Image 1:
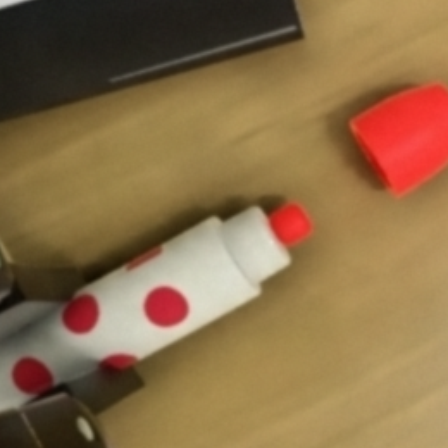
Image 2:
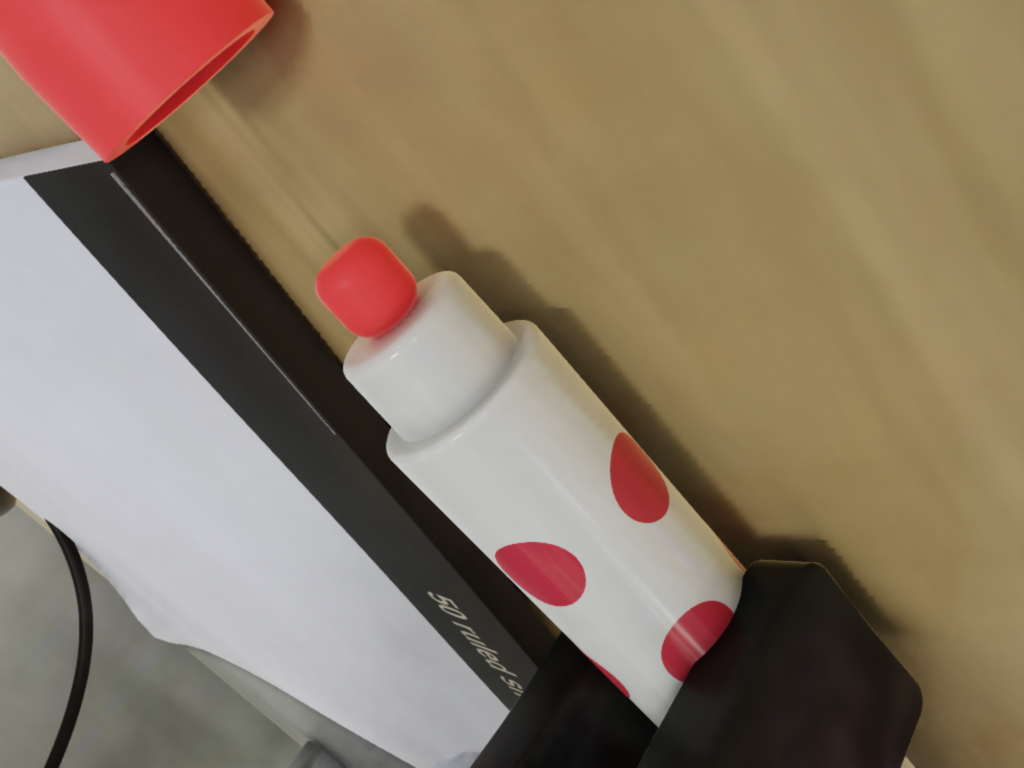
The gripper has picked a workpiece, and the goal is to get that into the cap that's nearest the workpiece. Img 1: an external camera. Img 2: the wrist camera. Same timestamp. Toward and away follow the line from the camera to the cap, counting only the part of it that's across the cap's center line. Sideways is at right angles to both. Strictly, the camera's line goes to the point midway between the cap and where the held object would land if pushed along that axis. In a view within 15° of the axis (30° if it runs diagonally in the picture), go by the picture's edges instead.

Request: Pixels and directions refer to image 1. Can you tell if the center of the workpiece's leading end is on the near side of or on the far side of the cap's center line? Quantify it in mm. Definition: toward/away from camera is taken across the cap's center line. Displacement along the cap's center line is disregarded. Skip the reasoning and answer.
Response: 2.0 mm to the near side
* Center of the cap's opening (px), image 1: (373, 159)
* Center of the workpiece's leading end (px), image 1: (306, 214)
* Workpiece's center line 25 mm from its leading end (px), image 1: (193, 279)
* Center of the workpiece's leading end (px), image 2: (337, 255)
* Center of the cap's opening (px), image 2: (190, 87)
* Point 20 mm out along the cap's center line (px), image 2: (366, 278)
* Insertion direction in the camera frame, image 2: [-0.63, -0.70, -0.35]
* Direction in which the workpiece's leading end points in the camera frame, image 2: [-0.62, -0.70, -0.35]
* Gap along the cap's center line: 16.5 mm
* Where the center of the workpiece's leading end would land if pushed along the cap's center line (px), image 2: (183, 90)
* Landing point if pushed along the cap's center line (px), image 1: (380, 169)

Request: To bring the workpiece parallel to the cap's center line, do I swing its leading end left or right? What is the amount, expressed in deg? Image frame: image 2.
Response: 0.1 degrees left
